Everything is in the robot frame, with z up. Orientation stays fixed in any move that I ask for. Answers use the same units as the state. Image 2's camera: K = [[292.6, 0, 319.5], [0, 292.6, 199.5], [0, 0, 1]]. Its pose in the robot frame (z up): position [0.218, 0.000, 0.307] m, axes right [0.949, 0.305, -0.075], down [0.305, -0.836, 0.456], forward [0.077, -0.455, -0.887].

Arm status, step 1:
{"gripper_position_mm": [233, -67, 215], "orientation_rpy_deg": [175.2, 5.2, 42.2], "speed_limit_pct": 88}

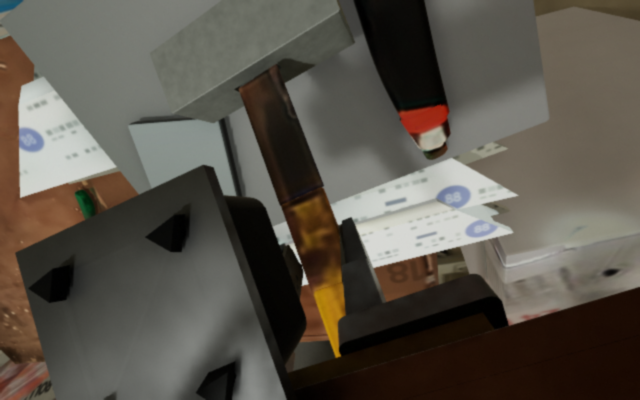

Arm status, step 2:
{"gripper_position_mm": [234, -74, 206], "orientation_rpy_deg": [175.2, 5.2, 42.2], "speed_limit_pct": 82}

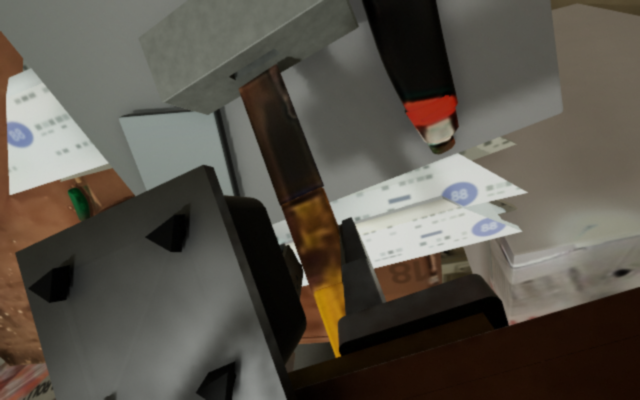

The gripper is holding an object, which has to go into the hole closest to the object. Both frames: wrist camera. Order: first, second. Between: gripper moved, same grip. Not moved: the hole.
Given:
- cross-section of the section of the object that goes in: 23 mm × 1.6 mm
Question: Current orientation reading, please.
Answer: [175.2, 5.2, 42.2]
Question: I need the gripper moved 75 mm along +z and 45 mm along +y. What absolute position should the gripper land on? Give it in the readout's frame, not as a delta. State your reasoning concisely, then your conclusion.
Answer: Now at [234, -74, 206]
Move by [0, 45, 75]
x: 234 + 0 = 234
y: -74 + 45 = -29
z: 206 + 75 = 281
So: [234, -29, 281]
